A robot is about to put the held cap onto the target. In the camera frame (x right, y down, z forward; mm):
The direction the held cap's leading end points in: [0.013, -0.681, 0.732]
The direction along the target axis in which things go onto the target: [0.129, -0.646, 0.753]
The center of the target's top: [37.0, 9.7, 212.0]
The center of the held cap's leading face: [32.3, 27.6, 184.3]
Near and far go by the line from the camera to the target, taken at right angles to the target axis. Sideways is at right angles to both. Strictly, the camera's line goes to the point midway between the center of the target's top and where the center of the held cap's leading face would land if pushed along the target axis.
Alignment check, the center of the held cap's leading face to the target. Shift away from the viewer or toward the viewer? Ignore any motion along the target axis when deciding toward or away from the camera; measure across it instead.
Away

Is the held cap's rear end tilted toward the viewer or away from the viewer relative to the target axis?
Away

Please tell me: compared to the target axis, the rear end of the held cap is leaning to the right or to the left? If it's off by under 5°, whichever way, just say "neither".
Right
